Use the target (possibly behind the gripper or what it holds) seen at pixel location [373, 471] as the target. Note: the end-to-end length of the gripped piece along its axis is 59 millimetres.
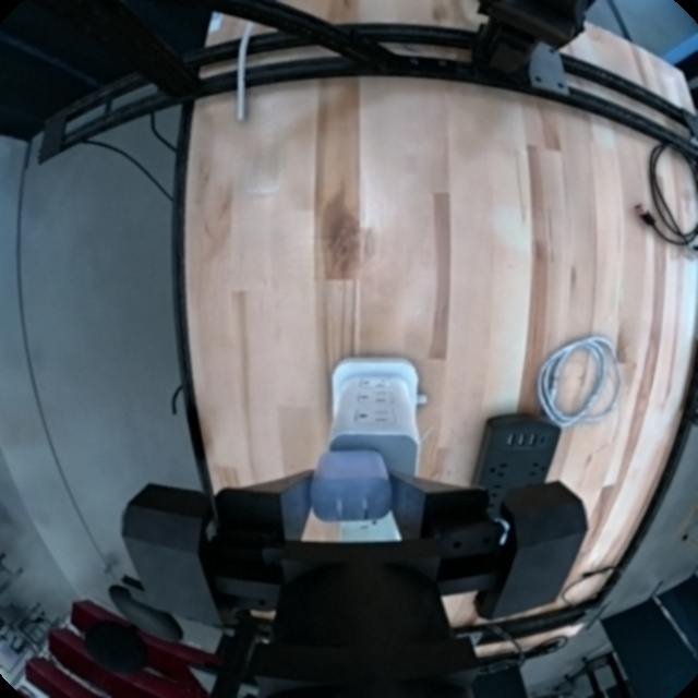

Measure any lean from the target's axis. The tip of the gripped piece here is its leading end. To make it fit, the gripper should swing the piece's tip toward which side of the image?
Right

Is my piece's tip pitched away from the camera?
Yes.

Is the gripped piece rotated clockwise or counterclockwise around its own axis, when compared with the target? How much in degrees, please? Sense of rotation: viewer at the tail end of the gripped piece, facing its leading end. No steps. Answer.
2° counterclockwise

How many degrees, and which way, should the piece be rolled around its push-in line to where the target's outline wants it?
2° clockwise.

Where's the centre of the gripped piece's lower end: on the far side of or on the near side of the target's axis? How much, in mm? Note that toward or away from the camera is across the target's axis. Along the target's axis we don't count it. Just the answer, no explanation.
4.6 mm to the near side

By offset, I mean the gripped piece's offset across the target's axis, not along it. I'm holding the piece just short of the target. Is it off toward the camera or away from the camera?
It's off toward the camera.

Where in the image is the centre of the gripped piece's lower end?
[350, 470]

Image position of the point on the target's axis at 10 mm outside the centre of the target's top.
[372, 480]

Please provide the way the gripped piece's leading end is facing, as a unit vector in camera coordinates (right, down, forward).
[-0.02, -0.03, 1.00]

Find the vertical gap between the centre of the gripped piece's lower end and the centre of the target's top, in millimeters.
7.1

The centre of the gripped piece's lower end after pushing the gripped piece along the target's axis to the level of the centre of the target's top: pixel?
[350, 464]

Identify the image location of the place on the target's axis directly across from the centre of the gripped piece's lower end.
[372, 477]

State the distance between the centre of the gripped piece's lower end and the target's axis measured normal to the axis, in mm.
15.8

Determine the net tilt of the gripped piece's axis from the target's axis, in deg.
12
